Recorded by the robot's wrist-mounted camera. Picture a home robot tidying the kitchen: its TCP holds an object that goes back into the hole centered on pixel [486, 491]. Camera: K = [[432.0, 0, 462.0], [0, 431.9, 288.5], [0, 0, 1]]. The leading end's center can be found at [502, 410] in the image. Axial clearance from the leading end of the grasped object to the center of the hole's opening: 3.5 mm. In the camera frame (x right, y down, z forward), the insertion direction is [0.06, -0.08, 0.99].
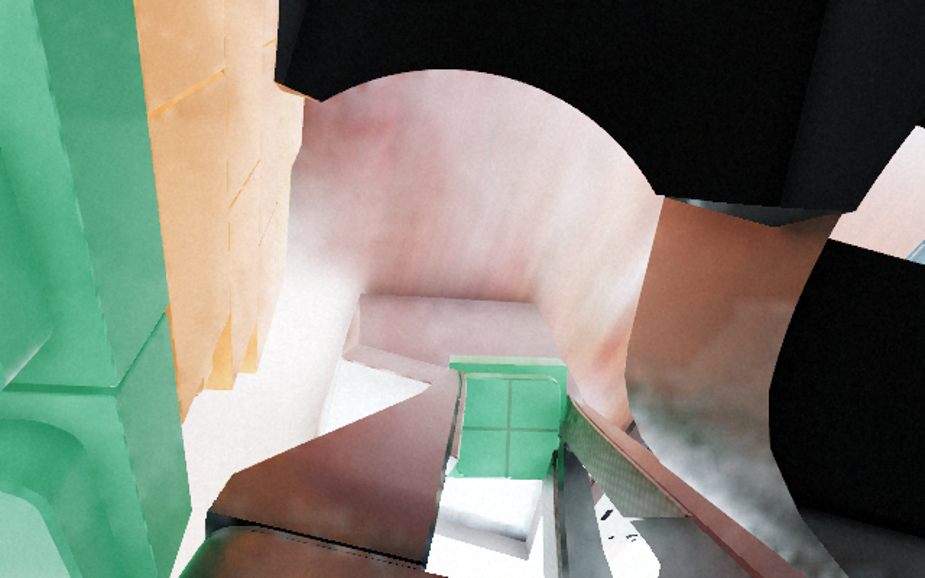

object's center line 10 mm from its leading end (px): [506, 423]
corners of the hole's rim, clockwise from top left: [444, 419], [560, 452], [528, 561], [414, 528]
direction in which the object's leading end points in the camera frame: [-0.01, -0.06, 1.00]
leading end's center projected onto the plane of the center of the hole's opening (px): [502, 406]
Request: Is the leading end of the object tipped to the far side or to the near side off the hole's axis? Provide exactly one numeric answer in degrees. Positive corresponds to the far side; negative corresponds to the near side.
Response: 1
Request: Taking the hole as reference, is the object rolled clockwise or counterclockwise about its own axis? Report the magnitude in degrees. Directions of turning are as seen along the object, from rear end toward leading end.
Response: 13° counterclockwise
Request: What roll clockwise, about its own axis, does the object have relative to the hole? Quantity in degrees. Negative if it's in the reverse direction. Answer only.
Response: -13
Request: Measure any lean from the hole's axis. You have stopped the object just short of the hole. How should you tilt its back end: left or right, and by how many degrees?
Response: Left, 4°
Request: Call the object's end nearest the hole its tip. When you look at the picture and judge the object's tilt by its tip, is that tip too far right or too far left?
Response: The tip is too far left.
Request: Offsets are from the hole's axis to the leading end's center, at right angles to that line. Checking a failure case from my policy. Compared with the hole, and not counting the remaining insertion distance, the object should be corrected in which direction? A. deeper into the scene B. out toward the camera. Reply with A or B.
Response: A
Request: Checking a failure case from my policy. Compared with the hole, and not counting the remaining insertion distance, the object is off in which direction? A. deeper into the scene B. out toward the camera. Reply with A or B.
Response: B
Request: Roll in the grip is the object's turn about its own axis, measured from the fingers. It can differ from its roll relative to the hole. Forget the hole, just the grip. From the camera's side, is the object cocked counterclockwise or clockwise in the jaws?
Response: counterclockwise
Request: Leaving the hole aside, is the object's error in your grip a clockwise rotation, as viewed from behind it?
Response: No
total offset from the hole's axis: 26.8 mm
